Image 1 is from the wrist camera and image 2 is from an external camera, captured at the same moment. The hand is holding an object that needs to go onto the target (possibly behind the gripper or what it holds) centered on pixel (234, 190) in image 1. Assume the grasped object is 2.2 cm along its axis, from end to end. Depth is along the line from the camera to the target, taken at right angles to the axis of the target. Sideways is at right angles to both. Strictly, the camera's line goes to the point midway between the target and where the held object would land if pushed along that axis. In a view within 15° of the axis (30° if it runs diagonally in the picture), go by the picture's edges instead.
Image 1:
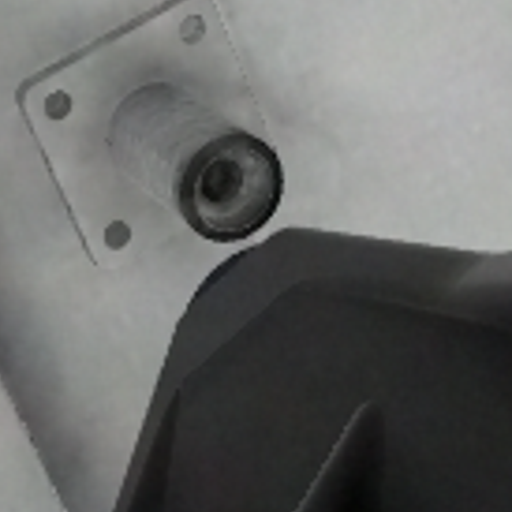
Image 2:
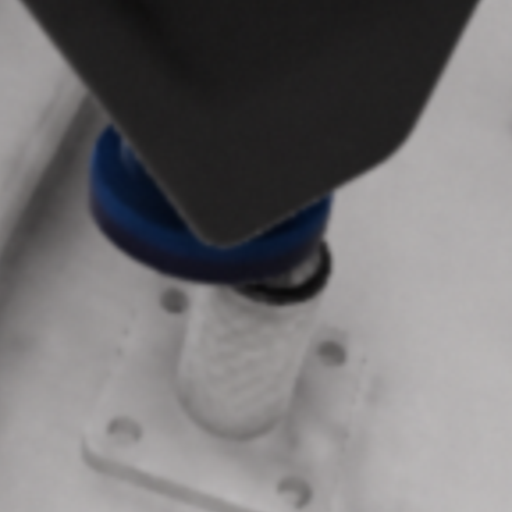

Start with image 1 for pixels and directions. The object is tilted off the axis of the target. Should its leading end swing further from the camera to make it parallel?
No

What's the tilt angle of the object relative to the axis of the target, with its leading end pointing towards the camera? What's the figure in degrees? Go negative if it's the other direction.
-8

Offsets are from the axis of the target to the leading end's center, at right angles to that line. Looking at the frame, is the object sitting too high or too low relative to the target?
Too low
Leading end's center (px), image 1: (273, 337)
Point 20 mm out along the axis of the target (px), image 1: (357, 278)
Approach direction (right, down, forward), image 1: [-0.41, -0.23, 0.88]
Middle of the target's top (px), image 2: (271, 249)
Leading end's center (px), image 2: (206, 207)
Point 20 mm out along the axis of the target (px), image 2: (335, 20)
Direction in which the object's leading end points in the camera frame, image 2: [-0.12, 0.88, 0.46]
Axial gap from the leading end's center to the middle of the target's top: 9.1 mm
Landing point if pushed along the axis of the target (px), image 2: (183, 307)
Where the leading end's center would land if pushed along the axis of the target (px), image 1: (221, 294)
